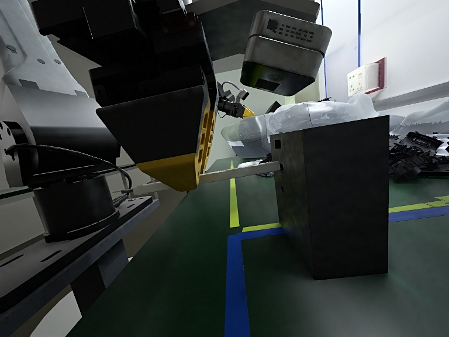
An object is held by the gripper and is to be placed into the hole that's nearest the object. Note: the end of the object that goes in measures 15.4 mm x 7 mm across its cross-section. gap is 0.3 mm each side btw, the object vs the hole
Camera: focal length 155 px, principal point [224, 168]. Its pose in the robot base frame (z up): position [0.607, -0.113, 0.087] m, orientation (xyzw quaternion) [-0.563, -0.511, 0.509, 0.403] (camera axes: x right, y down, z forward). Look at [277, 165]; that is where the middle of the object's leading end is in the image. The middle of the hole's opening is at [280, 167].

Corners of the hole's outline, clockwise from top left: [276, 161], [282, 164], [283, 174], [277, 170]
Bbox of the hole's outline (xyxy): [276, 161, 283, 174]
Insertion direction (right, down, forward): [0.99, -0.15, -0.07]
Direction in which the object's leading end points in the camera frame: [0.98, -0.18, -0.08]
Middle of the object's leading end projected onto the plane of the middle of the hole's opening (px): [281, 164]
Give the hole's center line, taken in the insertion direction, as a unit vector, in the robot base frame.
[0.00, 1.00, 0.00]
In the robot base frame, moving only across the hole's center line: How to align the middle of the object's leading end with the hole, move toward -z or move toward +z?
-z
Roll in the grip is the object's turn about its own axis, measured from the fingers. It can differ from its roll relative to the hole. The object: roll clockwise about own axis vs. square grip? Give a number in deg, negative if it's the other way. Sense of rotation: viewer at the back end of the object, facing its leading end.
-10
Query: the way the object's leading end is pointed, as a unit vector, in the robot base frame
[0.01, 1.00, 0.03]
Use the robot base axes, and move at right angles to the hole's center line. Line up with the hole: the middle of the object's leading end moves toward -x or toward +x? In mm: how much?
Unclear from this view: somewhere between 10.0 mm -x and 1.0 mm +x. I'd look again from closer, or from another side.
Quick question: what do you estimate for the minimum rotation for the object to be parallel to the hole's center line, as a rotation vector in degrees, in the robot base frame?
[-2, 0, 1]
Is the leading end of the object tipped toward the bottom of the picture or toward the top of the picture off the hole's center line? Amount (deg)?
Up, 1°
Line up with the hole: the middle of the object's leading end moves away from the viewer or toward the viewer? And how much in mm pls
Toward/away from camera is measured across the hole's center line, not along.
Hard to tell from this view: somewhere between 2.0 mm away and 14.0 mm away. A closer look or another angle would help.
